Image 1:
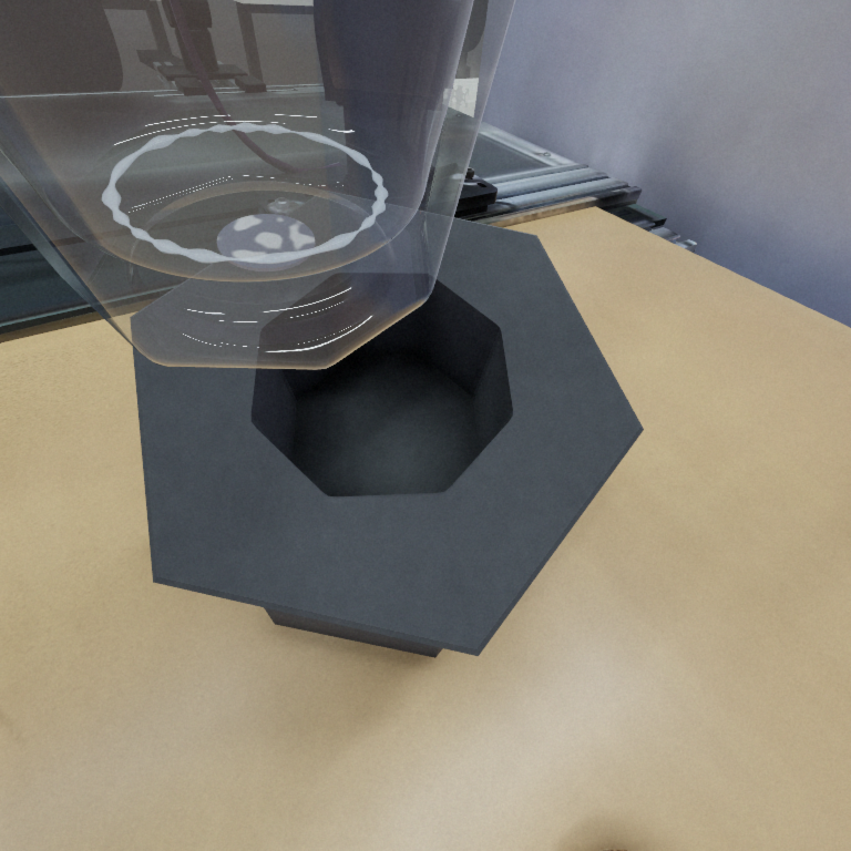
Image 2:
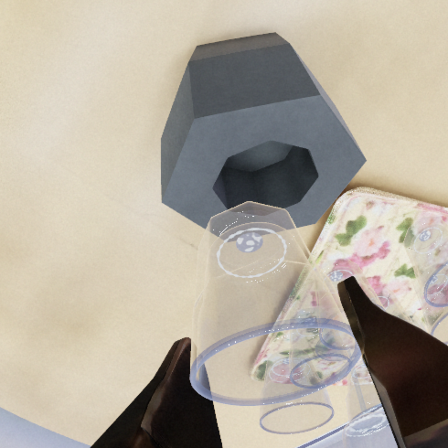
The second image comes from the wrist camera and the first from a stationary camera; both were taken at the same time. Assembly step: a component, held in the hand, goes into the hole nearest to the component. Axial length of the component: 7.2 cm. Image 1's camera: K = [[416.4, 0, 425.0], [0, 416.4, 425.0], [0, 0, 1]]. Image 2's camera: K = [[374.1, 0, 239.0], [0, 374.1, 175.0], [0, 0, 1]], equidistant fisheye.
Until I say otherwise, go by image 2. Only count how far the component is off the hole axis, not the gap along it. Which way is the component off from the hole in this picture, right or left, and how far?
Left, 16 mm

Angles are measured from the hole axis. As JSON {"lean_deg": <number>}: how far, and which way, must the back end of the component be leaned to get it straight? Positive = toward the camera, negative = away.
{"lean_deg": -12}

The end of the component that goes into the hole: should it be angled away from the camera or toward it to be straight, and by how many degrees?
Toward the camera, 12°

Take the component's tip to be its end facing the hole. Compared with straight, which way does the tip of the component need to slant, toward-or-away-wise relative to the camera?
Toward the camera

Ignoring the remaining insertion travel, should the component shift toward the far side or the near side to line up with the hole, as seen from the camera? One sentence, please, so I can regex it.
It should shift toward the near side.

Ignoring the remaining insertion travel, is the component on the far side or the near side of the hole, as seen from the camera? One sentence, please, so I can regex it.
It is on the far side.

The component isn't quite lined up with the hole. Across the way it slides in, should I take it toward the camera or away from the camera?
toward
